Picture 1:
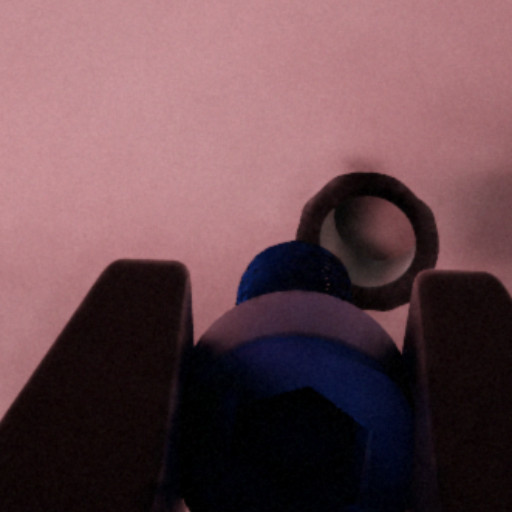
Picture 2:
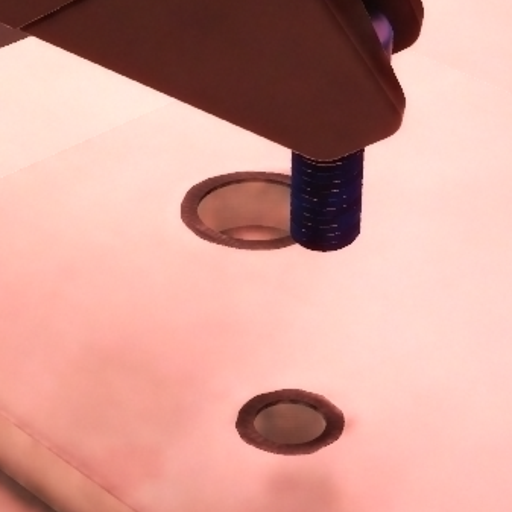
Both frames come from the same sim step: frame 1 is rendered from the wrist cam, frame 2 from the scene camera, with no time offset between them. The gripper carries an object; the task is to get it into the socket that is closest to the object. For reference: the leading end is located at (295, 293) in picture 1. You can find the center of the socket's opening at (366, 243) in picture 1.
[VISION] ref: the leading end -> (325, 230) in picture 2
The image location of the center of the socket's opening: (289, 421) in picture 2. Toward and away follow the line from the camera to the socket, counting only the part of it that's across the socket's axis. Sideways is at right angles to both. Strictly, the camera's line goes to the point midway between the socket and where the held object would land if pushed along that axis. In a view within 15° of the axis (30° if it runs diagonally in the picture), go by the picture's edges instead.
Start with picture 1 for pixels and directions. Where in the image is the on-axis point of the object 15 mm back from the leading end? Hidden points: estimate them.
(295, 366)

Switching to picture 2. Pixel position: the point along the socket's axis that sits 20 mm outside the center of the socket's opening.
(293, 284)

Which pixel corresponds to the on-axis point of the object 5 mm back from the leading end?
(326, 196)

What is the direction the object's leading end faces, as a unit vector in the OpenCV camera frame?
[0.02, 0.73, 0.69]

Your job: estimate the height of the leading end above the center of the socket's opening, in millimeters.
26.4 mm

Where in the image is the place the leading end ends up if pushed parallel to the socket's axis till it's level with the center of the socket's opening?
(317, 413)

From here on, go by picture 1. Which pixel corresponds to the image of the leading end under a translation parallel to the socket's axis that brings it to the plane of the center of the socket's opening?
(344, 208)

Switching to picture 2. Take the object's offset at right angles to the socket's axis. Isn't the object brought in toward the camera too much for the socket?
No

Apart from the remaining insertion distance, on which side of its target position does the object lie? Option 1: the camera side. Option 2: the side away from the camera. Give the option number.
2

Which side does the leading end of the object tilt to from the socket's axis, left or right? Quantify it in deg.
0°

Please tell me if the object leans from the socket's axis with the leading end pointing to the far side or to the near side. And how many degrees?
far side, 10°

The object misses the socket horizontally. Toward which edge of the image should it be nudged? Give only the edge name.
left

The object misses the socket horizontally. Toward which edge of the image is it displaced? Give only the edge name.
right
